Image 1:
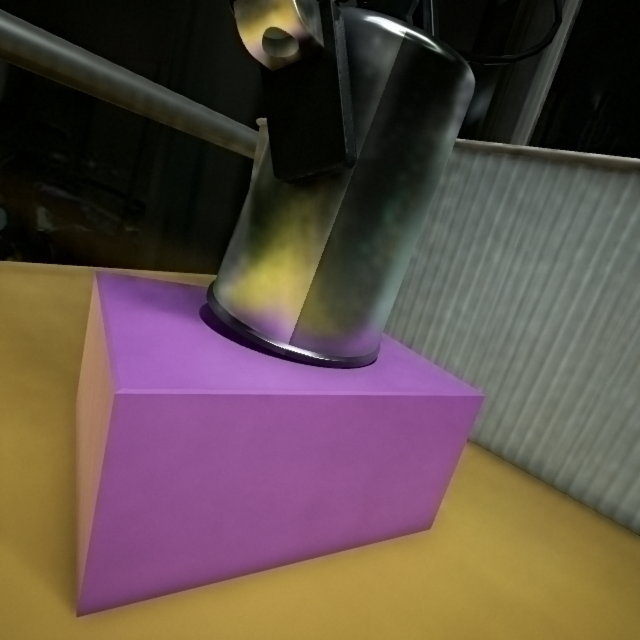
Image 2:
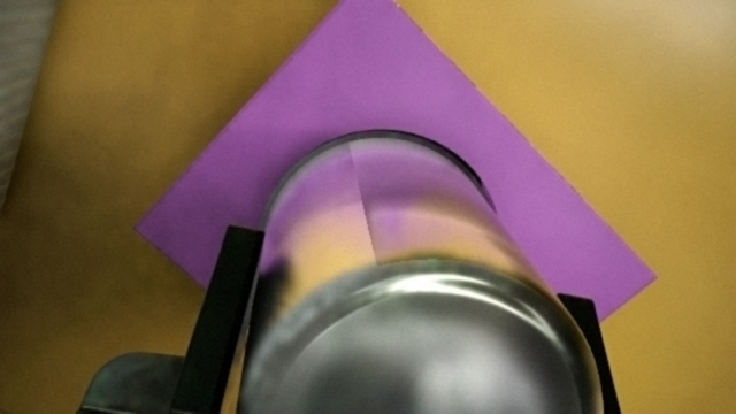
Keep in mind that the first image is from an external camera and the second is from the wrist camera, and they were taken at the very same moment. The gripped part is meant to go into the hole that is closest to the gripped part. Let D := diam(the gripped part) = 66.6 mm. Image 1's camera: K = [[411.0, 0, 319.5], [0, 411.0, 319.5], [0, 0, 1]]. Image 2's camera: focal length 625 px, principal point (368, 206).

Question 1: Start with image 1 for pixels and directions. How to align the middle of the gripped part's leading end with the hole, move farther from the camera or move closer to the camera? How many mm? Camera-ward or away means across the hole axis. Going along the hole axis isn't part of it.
Closer, 1 mm
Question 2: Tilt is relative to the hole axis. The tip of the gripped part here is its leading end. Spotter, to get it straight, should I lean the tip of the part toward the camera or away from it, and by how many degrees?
Toward the camera, 6.5°
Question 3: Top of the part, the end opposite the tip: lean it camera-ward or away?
Away
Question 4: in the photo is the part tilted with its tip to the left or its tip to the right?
left
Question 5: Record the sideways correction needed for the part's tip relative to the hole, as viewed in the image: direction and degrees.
Right, 4.9°
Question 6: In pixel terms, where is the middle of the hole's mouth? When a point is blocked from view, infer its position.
(291, 329)
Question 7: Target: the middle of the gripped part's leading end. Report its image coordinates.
(295, 317)
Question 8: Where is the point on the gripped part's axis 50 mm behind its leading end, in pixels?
(345, 185)
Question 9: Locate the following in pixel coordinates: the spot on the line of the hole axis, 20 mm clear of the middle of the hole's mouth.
(304, 278)
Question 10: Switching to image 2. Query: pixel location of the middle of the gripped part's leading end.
(378, 251)
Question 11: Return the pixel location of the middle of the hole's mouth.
(381, 245)
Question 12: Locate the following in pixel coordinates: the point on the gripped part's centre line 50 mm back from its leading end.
(395, 322)
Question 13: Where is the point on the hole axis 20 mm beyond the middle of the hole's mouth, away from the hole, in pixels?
(380, 275)
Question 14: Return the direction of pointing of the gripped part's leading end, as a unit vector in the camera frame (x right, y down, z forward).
[-0.05, -0.22, 0.97]
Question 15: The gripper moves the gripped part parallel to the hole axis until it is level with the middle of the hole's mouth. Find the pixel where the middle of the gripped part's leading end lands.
(378, 244)
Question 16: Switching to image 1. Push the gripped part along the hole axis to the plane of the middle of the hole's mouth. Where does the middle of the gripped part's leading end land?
(292, 329)
